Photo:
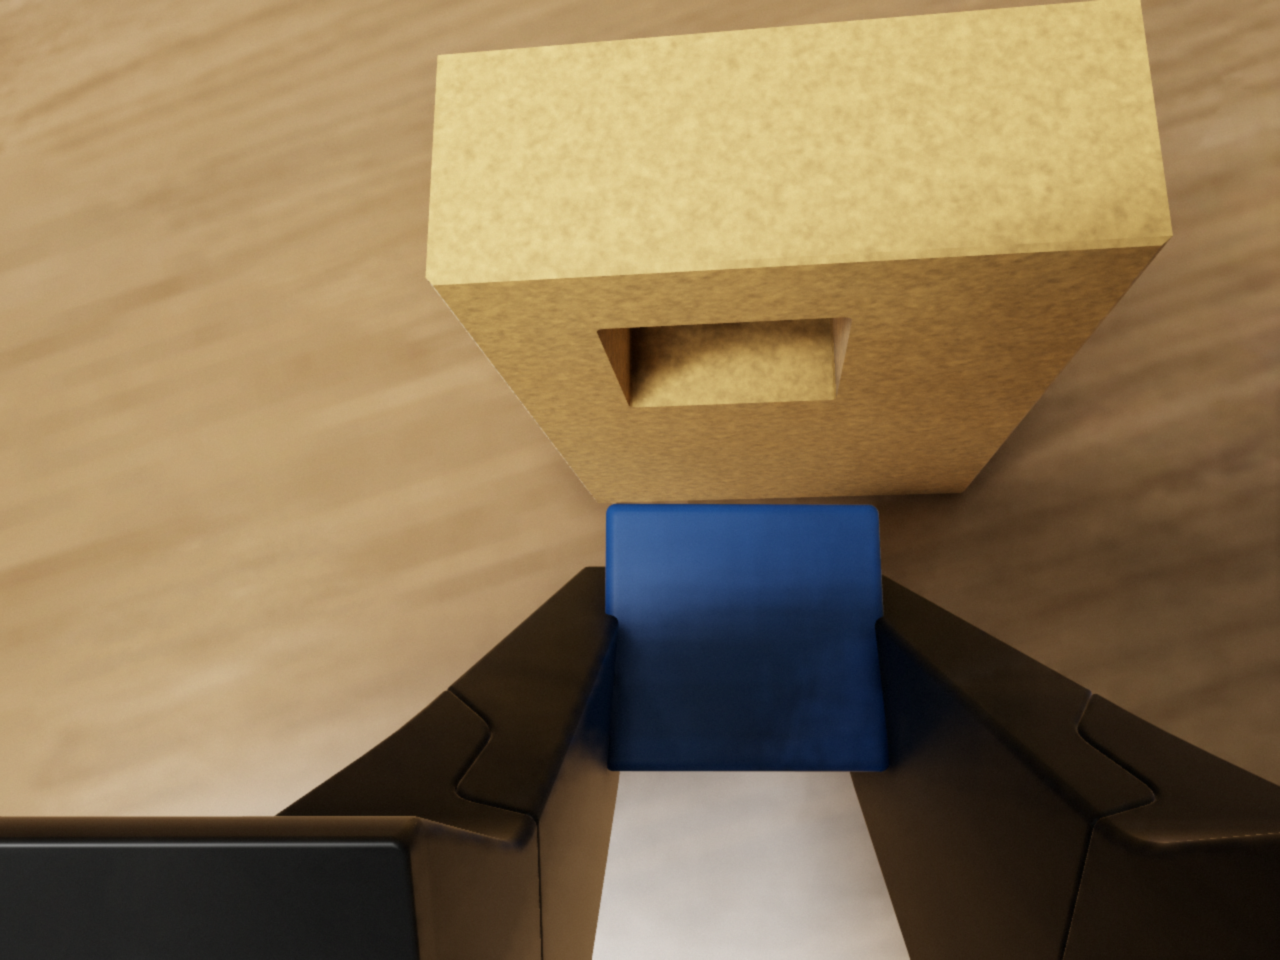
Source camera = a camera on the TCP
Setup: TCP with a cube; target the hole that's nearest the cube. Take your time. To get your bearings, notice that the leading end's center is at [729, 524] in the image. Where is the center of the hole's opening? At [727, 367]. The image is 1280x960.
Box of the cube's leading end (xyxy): [605, 502, 880, 542]
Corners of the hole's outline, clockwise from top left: [595, 329], [852, 316], [836, 399], [629, 407]
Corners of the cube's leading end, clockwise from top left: [605, 502], [880, 503], [827, 542], [611, 541]
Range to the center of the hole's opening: 11.9 cm
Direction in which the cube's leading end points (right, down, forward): [0.00, -0.98, 0.20]
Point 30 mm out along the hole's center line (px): [733, 628]
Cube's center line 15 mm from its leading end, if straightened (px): [733, 669]
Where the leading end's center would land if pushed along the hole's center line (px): [725, 348]

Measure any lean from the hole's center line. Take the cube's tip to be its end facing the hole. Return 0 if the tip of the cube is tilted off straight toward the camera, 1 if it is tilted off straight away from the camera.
0

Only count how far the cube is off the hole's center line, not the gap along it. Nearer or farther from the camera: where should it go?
farther

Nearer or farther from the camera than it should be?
nearer

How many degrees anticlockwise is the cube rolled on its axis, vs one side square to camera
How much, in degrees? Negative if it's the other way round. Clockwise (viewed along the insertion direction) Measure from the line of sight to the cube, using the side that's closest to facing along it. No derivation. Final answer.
-6

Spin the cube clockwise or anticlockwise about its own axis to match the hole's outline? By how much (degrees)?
8° anticlockwise

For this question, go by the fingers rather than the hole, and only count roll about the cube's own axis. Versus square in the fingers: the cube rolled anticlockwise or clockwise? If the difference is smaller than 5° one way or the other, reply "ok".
ok
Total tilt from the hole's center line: 2°
